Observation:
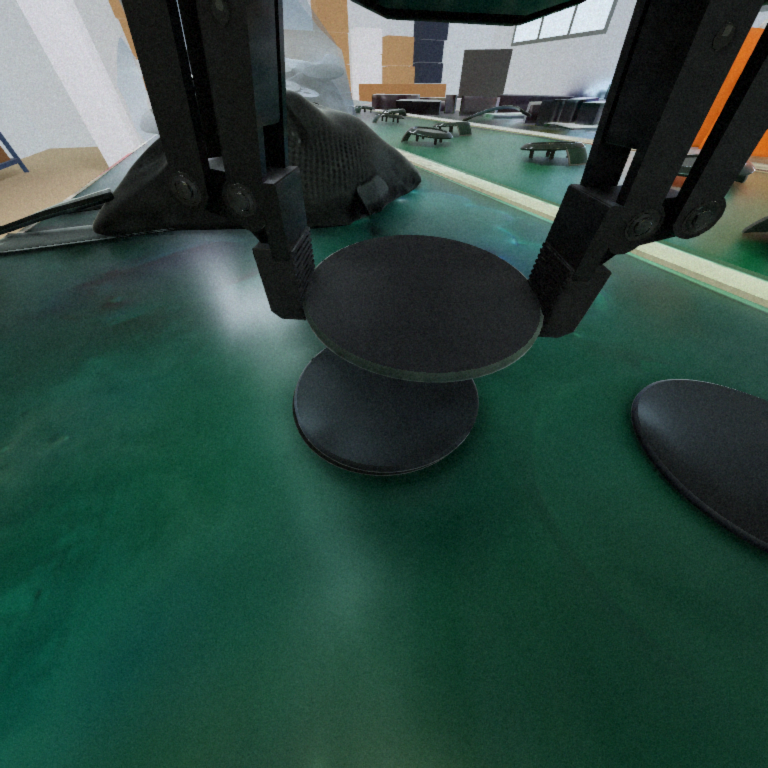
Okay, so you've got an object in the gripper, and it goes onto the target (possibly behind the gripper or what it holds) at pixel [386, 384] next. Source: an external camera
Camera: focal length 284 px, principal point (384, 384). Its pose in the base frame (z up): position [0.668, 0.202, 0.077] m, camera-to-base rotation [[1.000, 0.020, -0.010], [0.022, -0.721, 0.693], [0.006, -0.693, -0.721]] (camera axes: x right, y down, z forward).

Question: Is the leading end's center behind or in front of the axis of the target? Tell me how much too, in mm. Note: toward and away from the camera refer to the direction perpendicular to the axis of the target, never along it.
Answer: Behind, 4.6 mm
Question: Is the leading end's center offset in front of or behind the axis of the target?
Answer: Behind
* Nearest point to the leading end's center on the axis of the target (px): (387, 301)
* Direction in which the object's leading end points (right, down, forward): [-0.02, 0.62, 0.78]
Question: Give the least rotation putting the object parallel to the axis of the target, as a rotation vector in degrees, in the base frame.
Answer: [-5, -1, 0]
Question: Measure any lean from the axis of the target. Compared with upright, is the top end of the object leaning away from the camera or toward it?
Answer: toward
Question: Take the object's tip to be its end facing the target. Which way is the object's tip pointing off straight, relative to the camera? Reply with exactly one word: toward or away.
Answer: away
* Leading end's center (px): (420, 294)
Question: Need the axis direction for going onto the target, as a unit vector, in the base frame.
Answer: [0.00, 0.00, -1.00]
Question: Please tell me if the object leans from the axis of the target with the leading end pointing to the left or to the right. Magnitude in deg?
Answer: Left, 1°
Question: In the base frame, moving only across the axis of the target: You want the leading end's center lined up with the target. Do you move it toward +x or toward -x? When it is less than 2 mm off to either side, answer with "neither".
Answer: -x
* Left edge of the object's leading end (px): (307, 286)
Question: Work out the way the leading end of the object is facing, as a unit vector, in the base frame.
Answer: [-0.02, 0.09, -1.00]
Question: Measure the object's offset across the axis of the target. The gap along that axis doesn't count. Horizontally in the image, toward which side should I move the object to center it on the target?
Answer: The left.
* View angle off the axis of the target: 44°
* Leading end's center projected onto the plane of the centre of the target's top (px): (411, 376)
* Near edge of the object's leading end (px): (419, 383)
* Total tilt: 5°
